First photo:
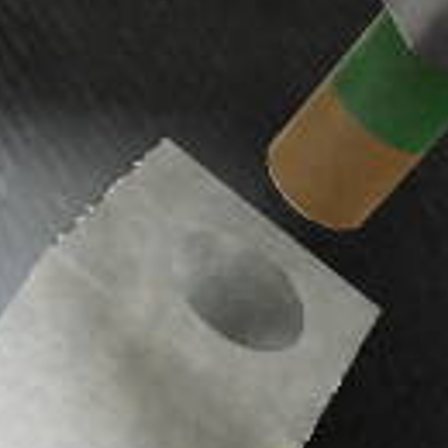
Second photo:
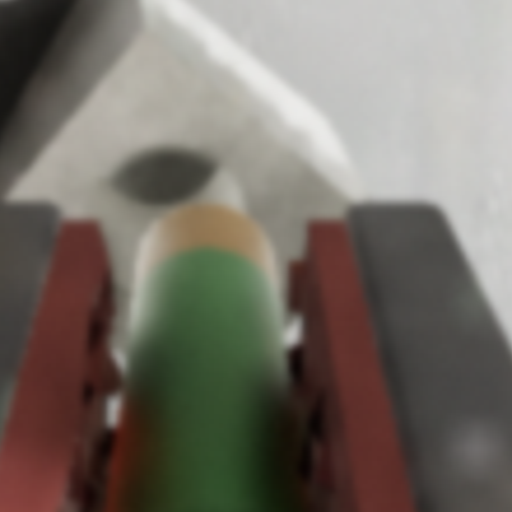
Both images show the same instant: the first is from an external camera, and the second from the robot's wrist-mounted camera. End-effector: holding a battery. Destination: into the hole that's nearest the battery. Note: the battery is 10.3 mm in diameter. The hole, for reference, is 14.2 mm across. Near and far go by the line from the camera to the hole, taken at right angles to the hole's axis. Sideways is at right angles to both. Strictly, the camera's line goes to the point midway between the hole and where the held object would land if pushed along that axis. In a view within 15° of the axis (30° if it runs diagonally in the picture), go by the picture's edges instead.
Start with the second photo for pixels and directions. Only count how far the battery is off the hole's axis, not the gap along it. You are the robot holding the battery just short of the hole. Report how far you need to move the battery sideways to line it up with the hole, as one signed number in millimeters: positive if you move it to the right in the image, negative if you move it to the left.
-3 mm
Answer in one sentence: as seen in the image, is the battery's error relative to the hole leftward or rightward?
Its error is rightward.
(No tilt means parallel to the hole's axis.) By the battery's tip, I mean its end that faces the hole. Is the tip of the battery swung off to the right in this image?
Yes.
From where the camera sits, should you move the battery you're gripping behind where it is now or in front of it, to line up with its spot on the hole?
Behind
